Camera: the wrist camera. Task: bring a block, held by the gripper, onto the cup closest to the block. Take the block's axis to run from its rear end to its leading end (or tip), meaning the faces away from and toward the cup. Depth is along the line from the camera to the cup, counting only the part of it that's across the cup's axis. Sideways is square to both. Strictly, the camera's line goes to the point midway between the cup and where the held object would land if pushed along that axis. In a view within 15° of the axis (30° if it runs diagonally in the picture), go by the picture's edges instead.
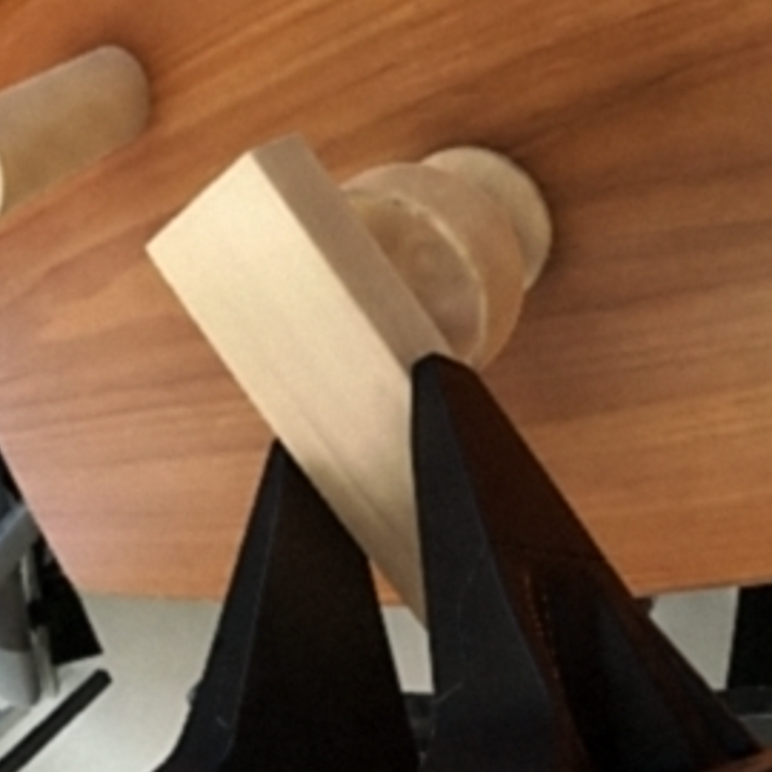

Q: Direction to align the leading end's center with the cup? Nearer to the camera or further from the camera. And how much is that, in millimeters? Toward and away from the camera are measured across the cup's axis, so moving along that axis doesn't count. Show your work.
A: Leading end at (397, 395), cup at (373, 307)
Gap along the axis ≈ 18.6 mm
Pushed straight on, it lands at (438, 351)
Its miss has a component of 17.7 px nearer to the camera
Scale that way ≈ 4.39 px/mm
Offset = 17.7 / 4.39 = 4.0 mm
=> 4.0 mm further

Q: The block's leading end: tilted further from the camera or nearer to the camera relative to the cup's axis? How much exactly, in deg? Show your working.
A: Leading end at (397, 395)
10 mm back along its center line: (370, 424)
If it were straight, that would be at (370, 422)
The difference has a component of 1.0 px further from the camera
At about 4.8 px/mm, that's 1.0 / 4.8 = 0.2 mm
Its rear end leans asin(0.2 / 10) = 1° that way, so its leading end points nearer to the camera
=> 1° nearer

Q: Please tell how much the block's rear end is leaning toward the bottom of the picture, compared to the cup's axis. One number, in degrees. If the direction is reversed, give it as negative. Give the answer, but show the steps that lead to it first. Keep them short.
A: Leading end at (397, 395)
10 mm back along its center line: (370, 424)
If it were straight, that would be at (370, 422)
The difference has a component of 1.1 px toward the bottom of the picture
At about 6.25 px/mm, that's 1.1 / 6.25 = 0.2 mm
Its rear end leans asin(0.2 / 10) = 1° that way, so its leading end points toward the top of the picture
=> 1
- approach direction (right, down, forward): [0.46, -0.34, 0.82]
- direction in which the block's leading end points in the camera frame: [0.46, -0.36, 0.81]
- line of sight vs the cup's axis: 34°
